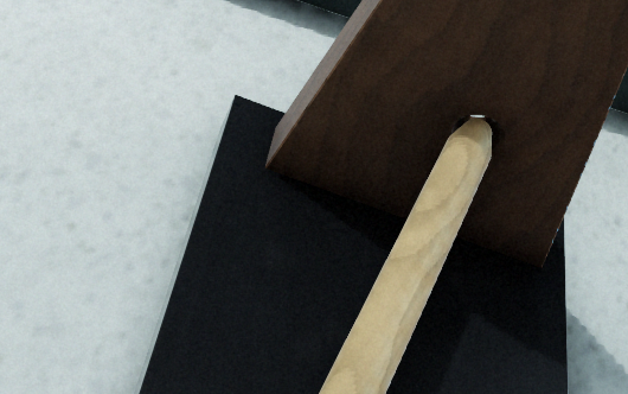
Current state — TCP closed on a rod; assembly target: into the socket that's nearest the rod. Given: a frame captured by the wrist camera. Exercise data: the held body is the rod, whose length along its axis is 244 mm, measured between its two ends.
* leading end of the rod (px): (477, 130)
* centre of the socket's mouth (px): (476, 136)
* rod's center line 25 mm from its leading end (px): (435, 219)
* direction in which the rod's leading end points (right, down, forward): [0.27, -0.52, 0.81]
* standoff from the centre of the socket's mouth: 2.0 mm
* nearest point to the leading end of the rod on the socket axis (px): (475, 144)
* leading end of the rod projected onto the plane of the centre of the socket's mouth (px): (478, 123)
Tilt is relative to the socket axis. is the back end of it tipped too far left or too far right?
left
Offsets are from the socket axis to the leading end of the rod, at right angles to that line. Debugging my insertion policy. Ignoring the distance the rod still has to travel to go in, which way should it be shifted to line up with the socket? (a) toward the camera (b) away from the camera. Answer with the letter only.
b
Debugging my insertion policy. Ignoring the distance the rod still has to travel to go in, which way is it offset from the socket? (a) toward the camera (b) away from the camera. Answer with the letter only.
a
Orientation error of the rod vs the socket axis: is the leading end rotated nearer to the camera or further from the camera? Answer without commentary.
further
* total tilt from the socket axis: 13.6°
